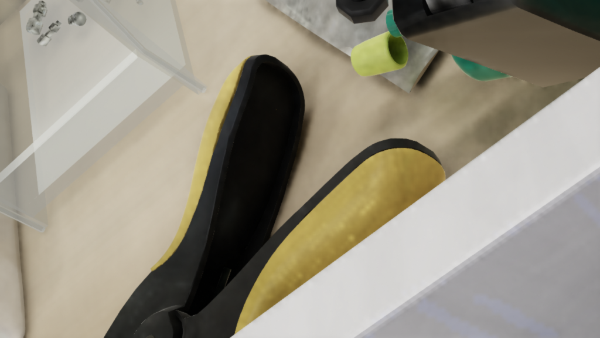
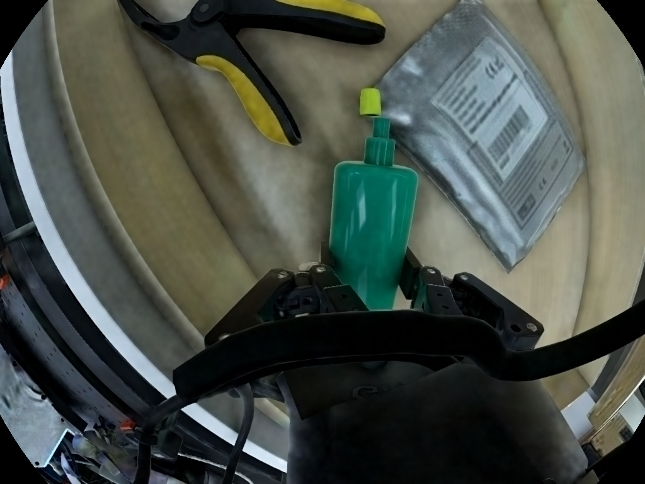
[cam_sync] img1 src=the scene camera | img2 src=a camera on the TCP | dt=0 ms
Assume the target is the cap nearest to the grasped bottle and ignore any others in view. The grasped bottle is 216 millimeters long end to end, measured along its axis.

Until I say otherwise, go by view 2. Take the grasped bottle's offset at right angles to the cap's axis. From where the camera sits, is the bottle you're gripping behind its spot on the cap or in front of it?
In front
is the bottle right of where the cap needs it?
yes
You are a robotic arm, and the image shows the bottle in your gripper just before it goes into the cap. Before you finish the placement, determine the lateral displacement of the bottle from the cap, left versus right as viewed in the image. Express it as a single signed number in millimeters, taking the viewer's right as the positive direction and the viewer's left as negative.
+6 mm
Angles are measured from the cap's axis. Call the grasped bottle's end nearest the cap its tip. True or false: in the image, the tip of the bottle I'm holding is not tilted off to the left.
True
